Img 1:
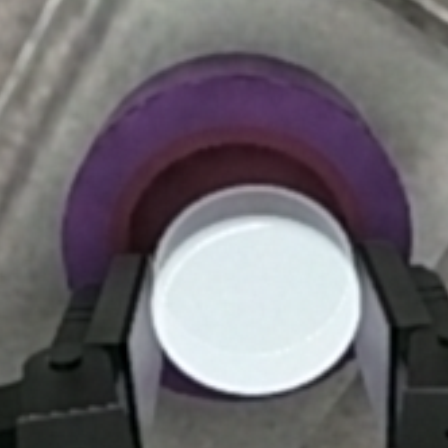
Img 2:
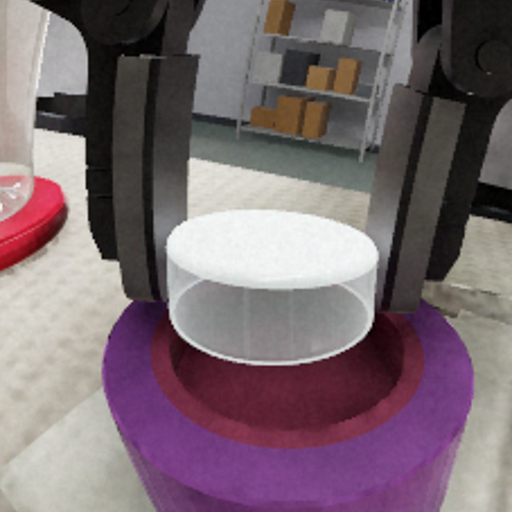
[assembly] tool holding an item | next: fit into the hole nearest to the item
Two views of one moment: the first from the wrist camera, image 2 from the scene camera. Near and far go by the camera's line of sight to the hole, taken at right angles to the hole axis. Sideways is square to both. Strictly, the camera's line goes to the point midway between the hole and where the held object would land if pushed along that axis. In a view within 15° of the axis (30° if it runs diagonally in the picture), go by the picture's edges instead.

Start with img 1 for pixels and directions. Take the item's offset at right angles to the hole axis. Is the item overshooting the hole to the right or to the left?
right

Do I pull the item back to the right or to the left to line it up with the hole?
left

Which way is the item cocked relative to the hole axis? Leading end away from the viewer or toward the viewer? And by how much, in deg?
6 deg toward

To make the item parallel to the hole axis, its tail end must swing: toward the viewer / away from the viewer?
Toward

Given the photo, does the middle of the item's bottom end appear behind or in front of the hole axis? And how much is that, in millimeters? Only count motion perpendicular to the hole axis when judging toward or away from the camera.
3.4 mm behind
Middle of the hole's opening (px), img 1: [237, 252]
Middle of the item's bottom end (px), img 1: [254, 276]
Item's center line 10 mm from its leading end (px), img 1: [256, 304]
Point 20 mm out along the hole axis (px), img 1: [239, 296]
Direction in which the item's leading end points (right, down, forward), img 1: [-0.01, -0.38, 0.92]
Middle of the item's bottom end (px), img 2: [271, 306]
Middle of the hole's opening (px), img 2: [286, 338]
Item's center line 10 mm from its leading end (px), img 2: [272, 252]
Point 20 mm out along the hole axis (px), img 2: [289, 232]
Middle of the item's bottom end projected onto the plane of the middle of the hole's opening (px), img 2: [271, 326]
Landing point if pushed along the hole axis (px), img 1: [253, 267]

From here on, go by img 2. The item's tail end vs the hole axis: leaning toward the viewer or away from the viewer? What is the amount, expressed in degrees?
6 deg away

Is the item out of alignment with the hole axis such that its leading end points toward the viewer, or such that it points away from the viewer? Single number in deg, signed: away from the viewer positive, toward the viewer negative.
-6
